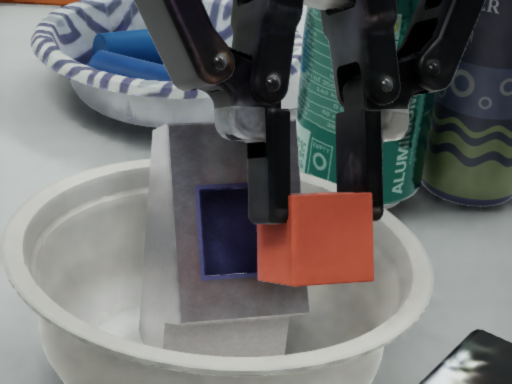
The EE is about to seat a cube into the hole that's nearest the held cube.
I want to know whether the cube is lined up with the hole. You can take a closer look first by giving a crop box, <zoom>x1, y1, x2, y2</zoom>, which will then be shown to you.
<zoom>140, 90, 410, 360</zoom>
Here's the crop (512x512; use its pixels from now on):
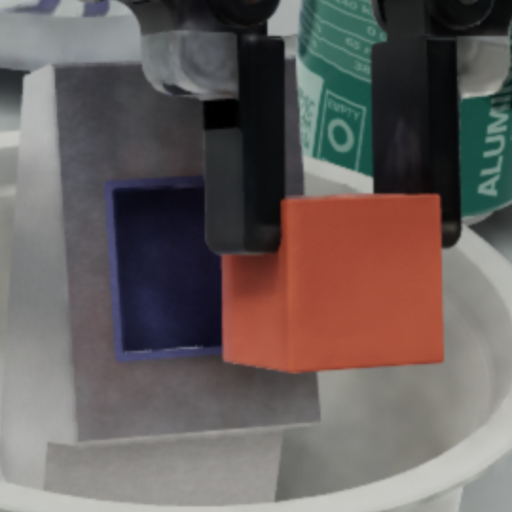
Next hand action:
Tilt the cube's tail end 5.7 degrees up in the image and 4.3 degrees towards the camera, pivoting on its leading end. Move the cube 4.0 mm up in the image and 12.6 mm towards the camera. Then slide it straight in.
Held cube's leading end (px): (296,276)
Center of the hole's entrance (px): (195,265)
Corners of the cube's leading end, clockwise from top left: (220,197), (367,193), (370,353), (222,361)
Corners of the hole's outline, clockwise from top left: (112,188), (266,180), (277,342), (122,353)
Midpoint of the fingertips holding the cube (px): (336,251)
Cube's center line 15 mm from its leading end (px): (331,281)
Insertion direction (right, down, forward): [-0.30, 0.06, 0.95]
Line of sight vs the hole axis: 17.3 degrees
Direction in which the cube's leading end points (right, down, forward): [-0.38, -0.03, 0.92]
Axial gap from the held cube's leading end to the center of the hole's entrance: 19.8 mm
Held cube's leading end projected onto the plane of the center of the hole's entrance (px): (261,280)
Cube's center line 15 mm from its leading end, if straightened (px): (324,273)
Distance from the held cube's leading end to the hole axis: 13.2 mm
